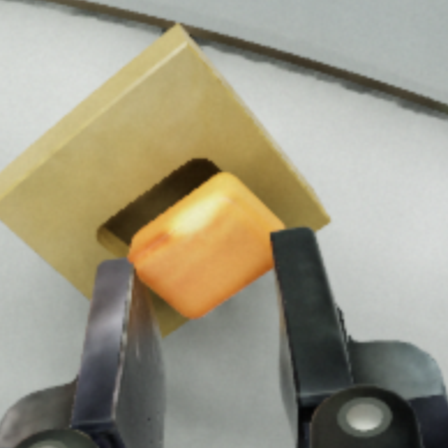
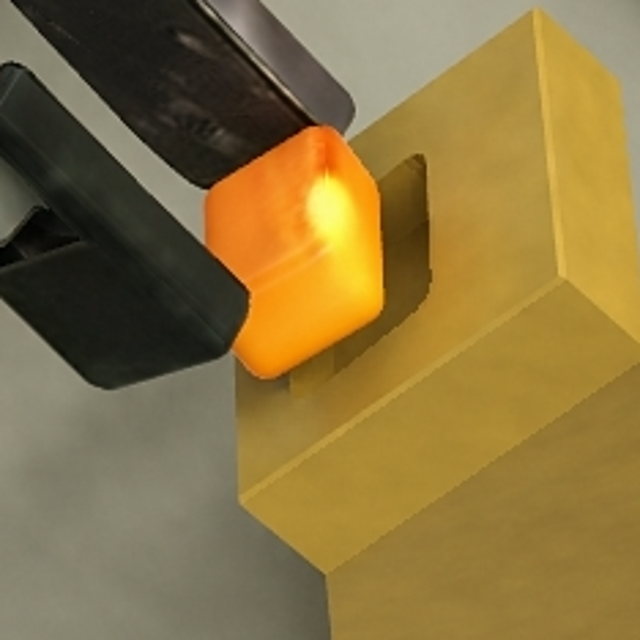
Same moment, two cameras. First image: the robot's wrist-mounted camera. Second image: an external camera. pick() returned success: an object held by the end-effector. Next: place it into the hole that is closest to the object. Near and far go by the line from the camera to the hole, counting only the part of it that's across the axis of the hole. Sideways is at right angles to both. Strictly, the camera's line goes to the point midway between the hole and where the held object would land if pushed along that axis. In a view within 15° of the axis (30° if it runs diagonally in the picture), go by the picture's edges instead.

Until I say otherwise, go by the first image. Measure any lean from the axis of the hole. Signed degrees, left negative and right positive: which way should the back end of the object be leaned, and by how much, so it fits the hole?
+3°
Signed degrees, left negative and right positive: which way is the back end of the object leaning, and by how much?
-3°
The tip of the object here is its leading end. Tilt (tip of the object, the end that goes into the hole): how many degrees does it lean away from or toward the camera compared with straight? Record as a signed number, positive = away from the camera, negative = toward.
9°
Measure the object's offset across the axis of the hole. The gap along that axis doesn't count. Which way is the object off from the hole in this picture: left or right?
right
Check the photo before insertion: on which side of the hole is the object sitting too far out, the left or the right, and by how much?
The right, 4 mm
